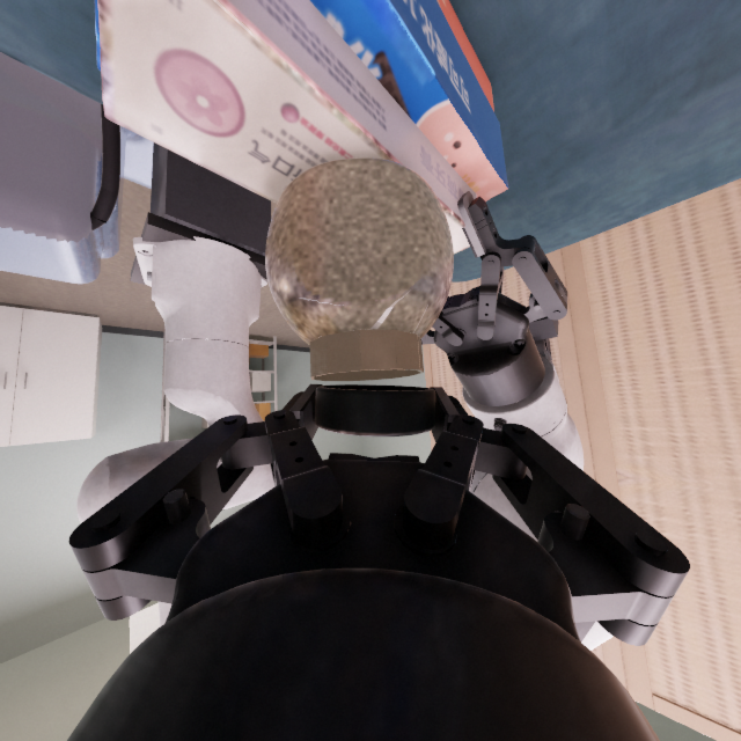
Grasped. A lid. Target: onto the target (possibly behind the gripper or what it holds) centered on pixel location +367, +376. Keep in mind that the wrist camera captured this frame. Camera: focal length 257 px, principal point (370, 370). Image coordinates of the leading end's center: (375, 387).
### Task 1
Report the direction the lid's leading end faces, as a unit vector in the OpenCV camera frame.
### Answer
[0.02, -1.00, 0.02]

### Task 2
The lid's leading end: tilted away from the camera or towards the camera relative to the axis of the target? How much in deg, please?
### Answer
Towards, 5.5°

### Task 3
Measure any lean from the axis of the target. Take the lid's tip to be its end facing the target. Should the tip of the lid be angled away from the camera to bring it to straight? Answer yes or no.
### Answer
yes

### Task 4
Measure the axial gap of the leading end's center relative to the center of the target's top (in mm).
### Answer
5.3 mm

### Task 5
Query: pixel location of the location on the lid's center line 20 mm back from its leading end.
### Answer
(374, 422)

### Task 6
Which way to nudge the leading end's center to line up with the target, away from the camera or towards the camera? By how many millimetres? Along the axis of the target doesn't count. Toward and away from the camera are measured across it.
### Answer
Unclear from this view: somewhere between 28.0 mm towards and 1.0 mm towards. I'd look again from closer, or from another side.

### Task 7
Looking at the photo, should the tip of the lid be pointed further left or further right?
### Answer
It should be pointed further left.

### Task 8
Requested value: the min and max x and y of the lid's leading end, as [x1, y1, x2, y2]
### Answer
[316, 384, 435, 390]

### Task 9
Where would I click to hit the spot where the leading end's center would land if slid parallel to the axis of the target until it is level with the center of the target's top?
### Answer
(374, 377)

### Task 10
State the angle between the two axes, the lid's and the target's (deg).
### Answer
7.1°
